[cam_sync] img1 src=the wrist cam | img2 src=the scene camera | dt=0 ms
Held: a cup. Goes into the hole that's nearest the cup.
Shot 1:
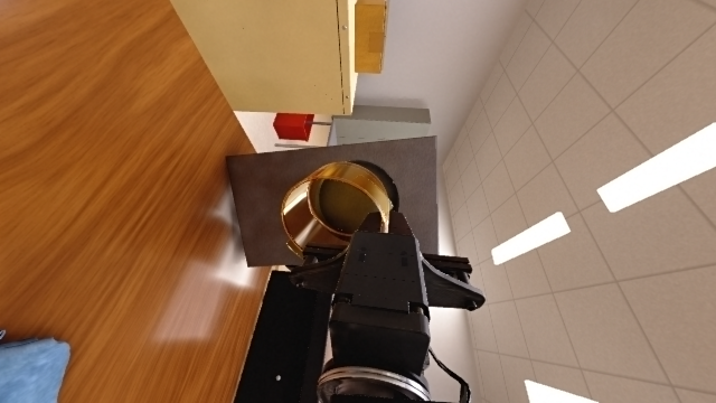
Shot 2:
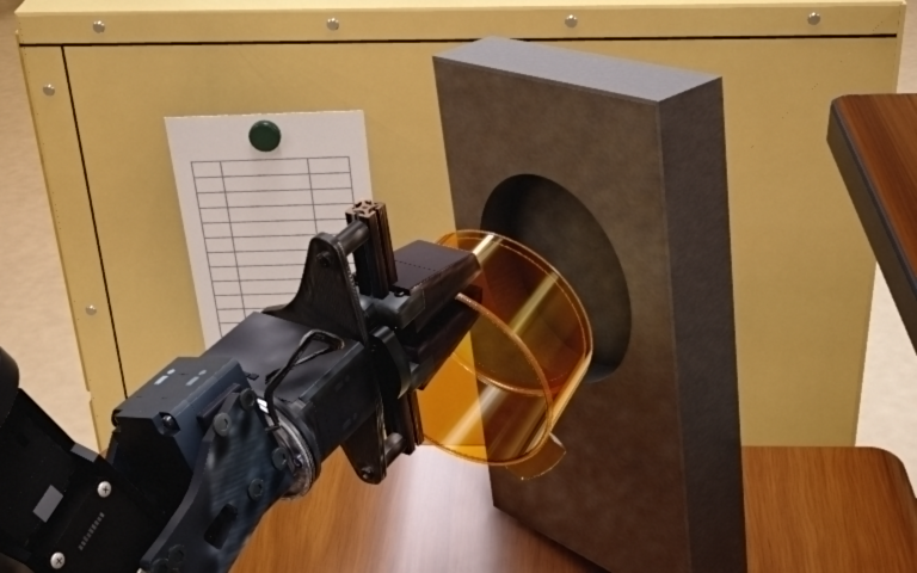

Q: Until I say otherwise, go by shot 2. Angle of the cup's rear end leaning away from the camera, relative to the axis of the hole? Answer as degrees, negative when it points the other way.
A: -10

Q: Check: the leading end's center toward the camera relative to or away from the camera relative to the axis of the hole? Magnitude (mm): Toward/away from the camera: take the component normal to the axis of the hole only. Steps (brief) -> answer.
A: Leading end at (502, 313), hole at (551, 280)
Gap along the axis ≈ 21.2 mm
Pushed straight in, it lands at (543, 294)
Its miss has a component of 13.3 px away from the camera
Scale that way ≈ 1.49 px/mm
Offset = 13.3 / 1.49 = 8.9 mm
Answer: Away, 8.9 mm
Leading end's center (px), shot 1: (346, 202)
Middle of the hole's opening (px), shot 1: (356, 203)
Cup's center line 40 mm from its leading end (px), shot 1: (332, 227)
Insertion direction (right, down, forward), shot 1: [0.05, -0.19, 0.98]
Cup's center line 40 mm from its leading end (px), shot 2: (449, 376)
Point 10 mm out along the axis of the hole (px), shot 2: (532, 289)
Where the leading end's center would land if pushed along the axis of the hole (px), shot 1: (348, 198)
